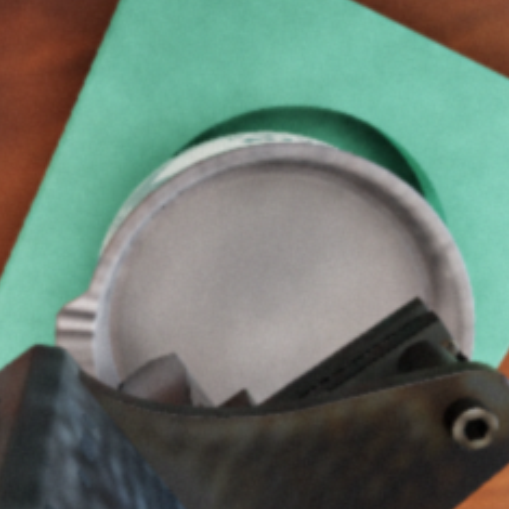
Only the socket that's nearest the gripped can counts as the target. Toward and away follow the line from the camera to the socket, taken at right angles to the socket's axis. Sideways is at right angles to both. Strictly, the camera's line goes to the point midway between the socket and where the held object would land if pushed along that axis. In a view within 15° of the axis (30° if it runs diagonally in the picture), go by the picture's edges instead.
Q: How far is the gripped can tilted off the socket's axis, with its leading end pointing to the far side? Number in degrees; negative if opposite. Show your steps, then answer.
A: Leading end at (257, 299)
20 mm back along its center line: (270, 326)
If it were straight, that would be at (271, 330)
The difference has a component of 4.5 px to the near side
At about 5.25 px/mm, that's 4.5 / 5.25 = 0.9 mm
Its back end leans asin(0.9 / 20) = 3° that way, so its leading end points to the far side
Answer: 3
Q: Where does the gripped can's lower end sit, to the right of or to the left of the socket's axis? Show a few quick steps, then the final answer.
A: Leading end at (257, 299), socket at (285, 273)
Gap along the axis ≈ 7.5 mm
Pushed straight in, it lands at (253, 288)
Its miss has a component of 36.0 px left
Scale that way ≈ 4.92 px/mm
Offset = 36.0 / 4.92 = 7.3 mm
Answer: Left
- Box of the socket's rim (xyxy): [123, 106, 450, 422]
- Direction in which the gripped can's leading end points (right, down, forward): [0.01, -0.28, 0.96]
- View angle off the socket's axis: 18°
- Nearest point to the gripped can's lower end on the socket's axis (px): (291, 283)
